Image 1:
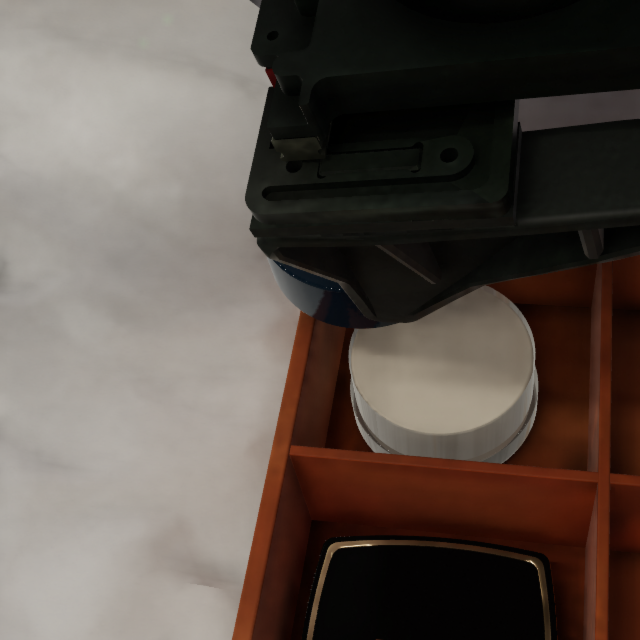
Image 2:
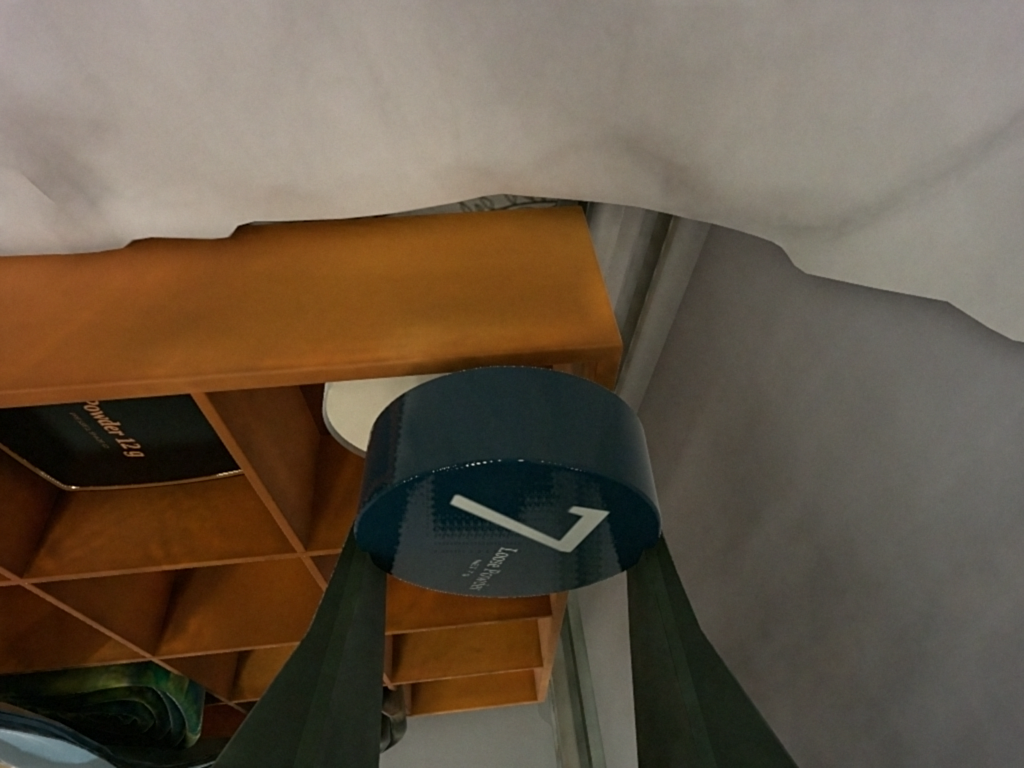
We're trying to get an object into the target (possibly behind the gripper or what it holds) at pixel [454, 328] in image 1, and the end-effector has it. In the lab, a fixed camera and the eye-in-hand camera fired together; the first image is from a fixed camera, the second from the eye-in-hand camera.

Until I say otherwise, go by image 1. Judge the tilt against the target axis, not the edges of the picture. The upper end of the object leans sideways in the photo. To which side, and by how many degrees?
Left, 1.8°

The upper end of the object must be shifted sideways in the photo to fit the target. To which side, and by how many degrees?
Right, 1.8°

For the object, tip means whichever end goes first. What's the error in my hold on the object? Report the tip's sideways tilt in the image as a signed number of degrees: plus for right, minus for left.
1.8°

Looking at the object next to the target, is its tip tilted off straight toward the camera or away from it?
Its tip is tilted off away from the camera.

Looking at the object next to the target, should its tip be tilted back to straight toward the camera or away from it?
Its tip should be tilted back toward the camera.

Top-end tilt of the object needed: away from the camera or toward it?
The top end needs tilting 4.3° away from the camera.

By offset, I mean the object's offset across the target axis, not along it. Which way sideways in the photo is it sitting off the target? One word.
left

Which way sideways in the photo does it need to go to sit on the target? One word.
right

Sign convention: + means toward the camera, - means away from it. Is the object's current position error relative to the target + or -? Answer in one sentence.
The error is -.

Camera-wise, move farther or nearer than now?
Nearer
